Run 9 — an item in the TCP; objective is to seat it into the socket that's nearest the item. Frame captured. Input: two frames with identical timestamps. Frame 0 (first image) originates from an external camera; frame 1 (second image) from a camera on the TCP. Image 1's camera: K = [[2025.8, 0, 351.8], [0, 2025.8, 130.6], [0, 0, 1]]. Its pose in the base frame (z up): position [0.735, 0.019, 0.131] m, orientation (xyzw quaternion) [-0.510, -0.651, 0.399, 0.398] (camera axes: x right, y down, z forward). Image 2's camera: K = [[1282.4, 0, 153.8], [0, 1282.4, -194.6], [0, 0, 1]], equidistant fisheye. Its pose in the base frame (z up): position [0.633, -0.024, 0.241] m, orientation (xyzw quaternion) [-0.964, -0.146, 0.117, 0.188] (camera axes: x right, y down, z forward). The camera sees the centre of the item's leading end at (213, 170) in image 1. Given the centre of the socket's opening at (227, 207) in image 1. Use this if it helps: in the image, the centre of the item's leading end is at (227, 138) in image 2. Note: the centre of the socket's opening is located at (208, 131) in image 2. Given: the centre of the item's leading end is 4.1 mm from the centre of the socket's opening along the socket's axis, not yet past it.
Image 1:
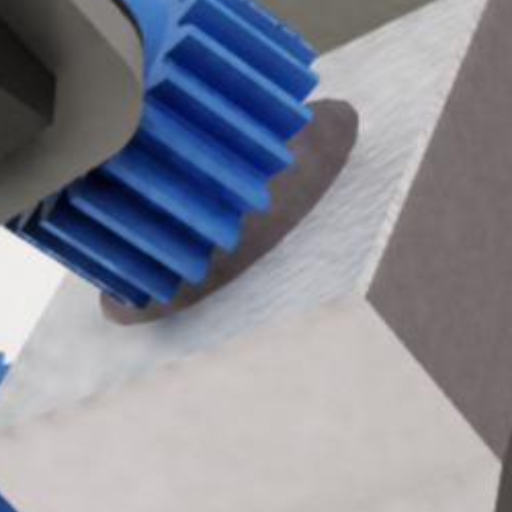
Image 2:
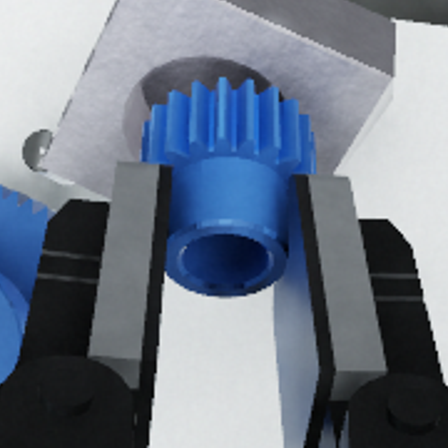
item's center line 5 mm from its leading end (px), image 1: (157, 132)
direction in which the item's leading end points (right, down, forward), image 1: [0.74, 0.53, 0.41]
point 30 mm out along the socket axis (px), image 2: (170, 272)
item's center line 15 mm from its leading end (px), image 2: (226, 227)
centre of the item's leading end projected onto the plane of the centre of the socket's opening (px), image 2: (232, 121)
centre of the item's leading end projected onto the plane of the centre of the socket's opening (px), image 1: (249, 212)
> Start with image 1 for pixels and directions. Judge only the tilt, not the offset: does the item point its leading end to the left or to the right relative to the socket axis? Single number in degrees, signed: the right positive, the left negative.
14.6
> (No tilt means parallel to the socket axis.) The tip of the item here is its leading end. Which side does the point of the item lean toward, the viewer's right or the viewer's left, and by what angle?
The viewer's right, 14.6°
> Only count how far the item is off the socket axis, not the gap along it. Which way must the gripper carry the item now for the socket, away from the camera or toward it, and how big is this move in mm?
Away from the camera, 4 mm.
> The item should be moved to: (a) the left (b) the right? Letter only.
a
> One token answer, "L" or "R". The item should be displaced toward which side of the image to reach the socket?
L
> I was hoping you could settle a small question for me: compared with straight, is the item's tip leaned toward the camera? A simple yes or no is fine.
No
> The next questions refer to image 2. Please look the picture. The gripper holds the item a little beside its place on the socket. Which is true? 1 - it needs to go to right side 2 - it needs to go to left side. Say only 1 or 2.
2
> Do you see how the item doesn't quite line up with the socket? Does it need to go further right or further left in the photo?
It needs to go further left.
